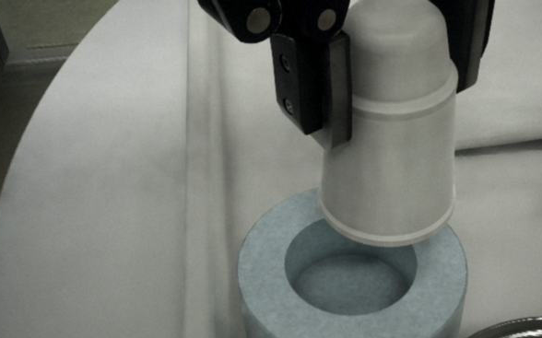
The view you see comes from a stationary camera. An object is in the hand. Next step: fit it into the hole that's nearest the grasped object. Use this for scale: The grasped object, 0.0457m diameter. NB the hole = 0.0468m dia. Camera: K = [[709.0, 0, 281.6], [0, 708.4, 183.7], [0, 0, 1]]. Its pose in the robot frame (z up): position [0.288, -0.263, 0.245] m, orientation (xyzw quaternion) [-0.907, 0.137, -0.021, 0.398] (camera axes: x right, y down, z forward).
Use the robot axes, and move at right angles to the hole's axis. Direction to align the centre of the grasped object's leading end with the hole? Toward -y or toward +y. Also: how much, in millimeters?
-y, 3 mm
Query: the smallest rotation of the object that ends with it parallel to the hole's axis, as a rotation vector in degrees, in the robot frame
[0, 0, 0]
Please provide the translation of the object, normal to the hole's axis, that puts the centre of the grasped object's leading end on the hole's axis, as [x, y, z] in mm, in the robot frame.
[-13.8, -3.1, 0.0]
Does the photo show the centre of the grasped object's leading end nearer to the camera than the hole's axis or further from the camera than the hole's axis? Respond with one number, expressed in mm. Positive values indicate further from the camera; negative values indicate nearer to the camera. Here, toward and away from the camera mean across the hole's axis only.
8
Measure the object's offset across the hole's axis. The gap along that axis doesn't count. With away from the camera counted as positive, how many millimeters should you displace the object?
-8 mm
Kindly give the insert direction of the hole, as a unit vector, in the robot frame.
[0.00, 0.00, -1.00]
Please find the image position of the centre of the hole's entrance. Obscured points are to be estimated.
[350, 261]
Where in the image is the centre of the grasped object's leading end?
[385, 196]
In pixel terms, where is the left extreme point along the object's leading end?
[317, 195]
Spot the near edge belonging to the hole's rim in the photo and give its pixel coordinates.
[348, 315]
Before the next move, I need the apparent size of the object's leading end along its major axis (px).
137 px
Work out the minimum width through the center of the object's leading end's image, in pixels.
95 px
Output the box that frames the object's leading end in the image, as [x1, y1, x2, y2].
[318, 152, 455, 247]
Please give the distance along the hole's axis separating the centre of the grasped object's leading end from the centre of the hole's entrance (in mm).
25 mm
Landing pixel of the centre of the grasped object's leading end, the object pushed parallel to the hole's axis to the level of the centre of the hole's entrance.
[383, 245]
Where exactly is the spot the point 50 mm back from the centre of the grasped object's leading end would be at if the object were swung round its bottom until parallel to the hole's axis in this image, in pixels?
[390, 73]
